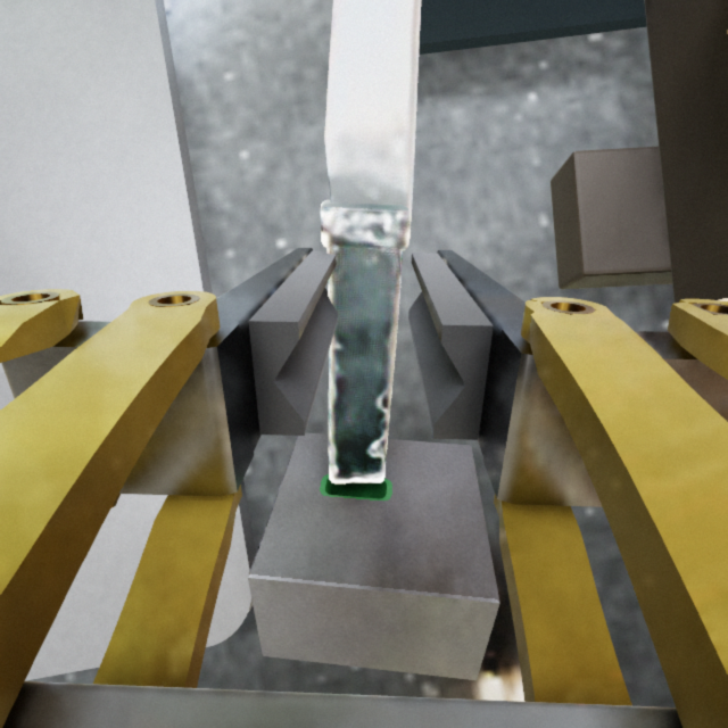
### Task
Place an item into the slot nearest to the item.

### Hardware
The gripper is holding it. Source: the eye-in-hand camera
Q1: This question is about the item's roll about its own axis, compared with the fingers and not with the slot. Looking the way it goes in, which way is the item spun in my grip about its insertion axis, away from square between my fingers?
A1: Counterclockwise
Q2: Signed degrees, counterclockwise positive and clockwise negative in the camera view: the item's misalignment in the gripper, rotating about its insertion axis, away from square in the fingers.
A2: 5°
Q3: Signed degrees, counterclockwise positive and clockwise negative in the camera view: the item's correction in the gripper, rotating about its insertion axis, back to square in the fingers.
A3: -5°
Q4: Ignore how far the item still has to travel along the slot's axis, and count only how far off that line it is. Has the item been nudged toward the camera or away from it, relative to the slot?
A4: Away from it
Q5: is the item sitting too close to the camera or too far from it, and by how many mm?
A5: too far from the camera, 2 mm
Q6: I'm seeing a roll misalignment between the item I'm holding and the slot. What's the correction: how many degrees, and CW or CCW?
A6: 8° CW
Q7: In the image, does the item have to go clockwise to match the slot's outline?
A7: Yes.
